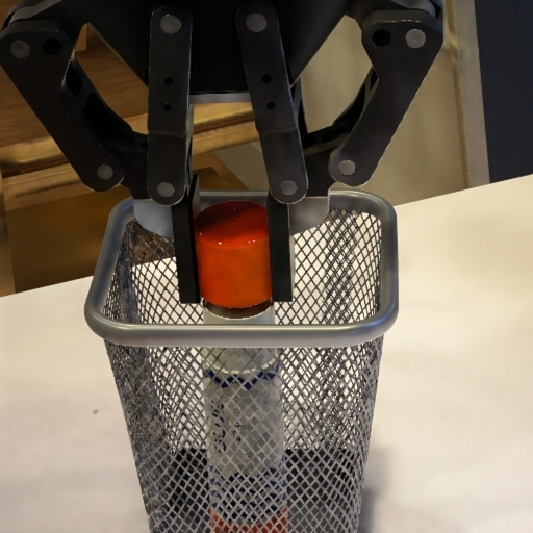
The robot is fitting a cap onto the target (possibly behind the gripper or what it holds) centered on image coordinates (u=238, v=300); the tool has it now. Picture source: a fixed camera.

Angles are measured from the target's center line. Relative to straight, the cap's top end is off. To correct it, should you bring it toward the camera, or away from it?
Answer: away
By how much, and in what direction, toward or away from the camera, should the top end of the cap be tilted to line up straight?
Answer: 6° away from the camera
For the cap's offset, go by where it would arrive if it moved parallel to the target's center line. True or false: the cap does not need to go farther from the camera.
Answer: True
